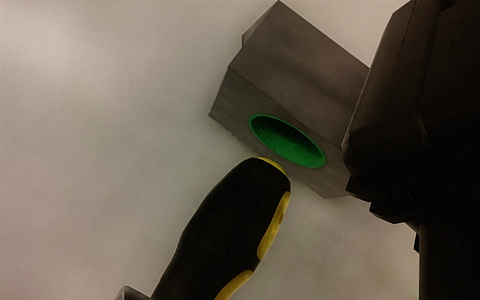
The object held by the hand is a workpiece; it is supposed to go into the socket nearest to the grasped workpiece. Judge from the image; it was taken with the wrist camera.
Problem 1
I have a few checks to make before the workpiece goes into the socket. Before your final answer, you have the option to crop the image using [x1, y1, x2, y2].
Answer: [130, 30, 400, 300]
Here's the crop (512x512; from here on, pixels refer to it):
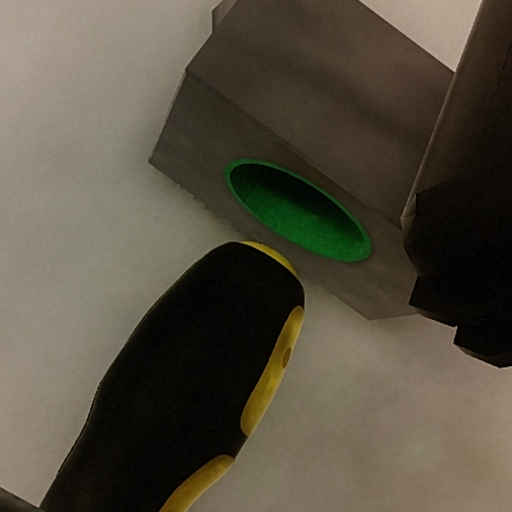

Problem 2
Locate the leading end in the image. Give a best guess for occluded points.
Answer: (274, 254)

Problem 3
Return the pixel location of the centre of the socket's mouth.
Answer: (294, 212)

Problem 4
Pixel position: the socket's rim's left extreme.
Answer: (230, 172)

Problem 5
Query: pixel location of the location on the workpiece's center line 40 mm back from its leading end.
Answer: (146, 450)

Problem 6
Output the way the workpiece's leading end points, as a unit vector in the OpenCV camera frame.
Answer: [0.55, -0.79, 0.27]

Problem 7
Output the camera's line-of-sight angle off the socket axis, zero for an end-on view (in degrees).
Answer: 68.5 degrees

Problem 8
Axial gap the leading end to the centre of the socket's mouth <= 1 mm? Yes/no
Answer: No

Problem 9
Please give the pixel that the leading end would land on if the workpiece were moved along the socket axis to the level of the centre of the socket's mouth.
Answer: (296, 219)

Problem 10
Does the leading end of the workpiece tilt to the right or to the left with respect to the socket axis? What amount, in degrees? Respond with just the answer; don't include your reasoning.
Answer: Right, 0.3 degrees

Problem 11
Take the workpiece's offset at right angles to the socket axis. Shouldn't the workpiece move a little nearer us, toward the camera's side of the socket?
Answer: Yes

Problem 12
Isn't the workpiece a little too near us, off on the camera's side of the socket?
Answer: No

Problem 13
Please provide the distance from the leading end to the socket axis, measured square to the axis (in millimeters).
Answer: 3 mm
